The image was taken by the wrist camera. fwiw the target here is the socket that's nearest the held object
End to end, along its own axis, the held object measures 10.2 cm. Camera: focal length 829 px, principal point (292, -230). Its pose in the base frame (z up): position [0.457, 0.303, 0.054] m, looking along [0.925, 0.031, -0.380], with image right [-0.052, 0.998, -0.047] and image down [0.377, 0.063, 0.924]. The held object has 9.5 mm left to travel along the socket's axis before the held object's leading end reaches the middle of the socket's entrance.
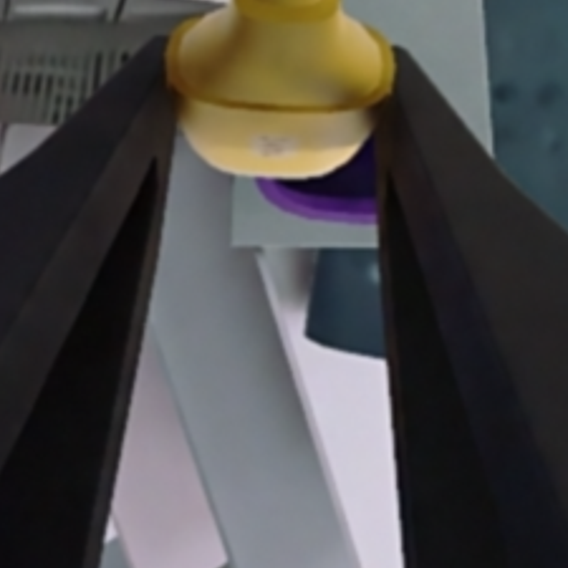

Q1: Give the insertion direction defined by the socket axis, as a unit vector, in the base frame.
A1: [1.00, 0.00, 0.00]

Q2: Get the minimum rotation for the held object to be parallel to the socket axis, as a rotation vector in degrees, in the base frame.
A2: [0, 9, -1]

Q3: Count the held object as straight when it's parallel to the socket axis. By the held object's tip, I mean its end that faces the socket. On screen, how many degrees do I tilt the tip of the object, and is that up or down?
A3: 9°, up

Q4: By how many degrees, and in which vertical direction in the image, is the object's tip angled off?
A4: 9° down

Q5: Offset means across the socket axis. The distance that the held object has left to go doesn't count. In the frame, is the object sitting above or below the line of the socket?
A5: Above

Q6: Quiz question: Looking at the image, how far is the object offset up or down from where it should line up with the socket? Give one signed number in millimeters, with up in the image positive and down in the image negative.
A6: +3.8 mm
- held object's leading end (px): (272, 142)
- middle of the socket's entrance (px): (356, 162)
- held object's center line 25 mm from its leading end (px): (274, 121)
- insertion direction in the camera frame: [-0.05, 0.38, 0.92]
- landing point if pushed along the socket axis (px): (270, 140)
